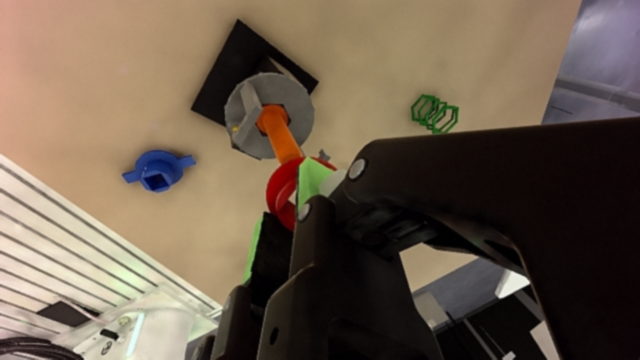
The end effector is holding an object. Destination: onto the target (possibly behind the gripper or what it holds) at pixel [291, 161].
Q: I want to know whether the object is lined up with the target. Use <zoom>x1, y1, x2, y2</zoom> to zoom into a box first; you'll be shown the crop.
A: <zoom>240, 130, 390, 280</zoom>
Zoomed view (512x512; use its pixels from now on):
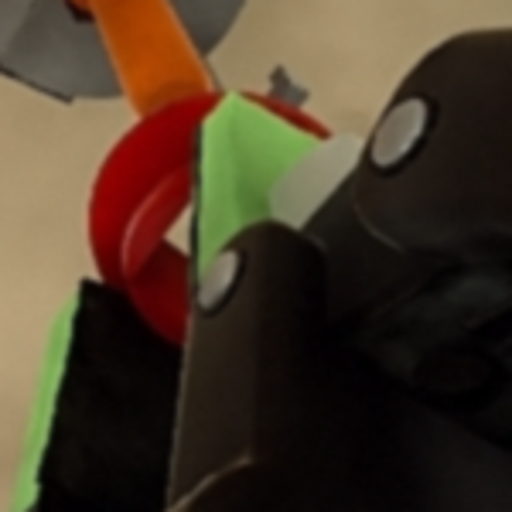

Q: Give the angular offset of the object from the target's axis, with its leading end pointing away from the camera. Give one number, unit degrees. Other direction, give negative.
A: +28

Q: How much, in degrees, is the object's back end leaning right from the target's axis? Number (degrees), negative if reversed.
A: -19

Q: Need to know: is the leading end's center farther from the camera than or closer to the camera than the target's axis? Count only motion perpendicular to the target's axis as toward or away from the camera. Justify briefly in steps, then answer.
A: Leading end at [233, 229], target at [177, 107]
Gap along the axis ≈ 26.6 mm
Pushed straight on, it lands at [186, 129]
Its miss has a component of 23.2 px farther from the camera
Scale that way ≈ 5.06 px/mm
Offset = 23.2 / 5.06 = 4.6 mm
=> Farther
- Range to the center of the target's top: 13.9 cm
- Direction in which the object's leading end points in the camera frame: [0.15, -0.30, 0.94]
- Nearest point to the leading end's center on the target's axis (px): [223, 206]
